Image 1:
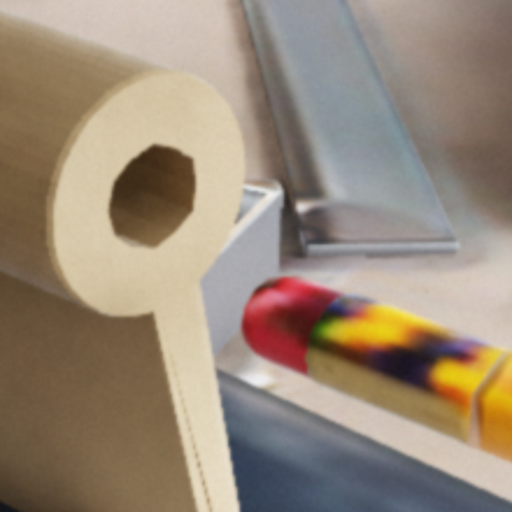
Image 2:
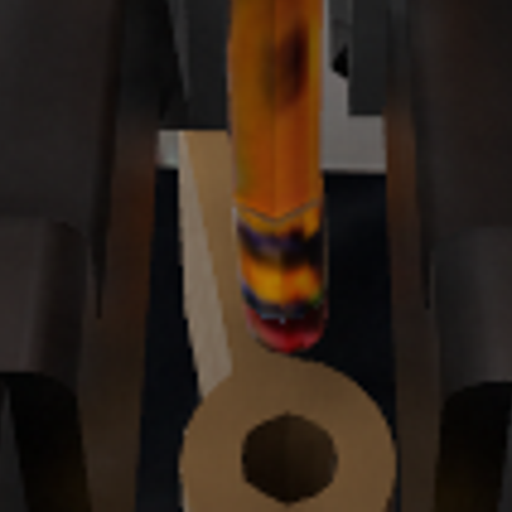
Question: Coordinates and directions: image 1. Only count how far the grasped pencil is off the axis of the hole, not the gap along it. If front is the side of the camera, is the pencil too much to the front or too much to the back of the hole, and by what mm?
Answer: Too much to the back, 4 mm.
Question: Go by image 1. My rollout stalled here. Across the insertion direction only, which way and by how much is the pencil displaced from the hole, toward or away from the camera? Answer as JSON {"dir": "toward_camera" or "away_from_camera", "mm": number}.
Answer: {"dir": "away_from_camera", "mm": 4}
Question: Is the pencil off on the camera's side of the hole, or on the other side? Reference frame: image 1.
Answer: the other side
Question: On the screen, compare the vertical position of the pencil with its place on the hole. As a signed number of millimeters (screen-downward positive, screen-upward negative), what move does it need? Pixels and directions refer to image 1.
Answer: -5 mm
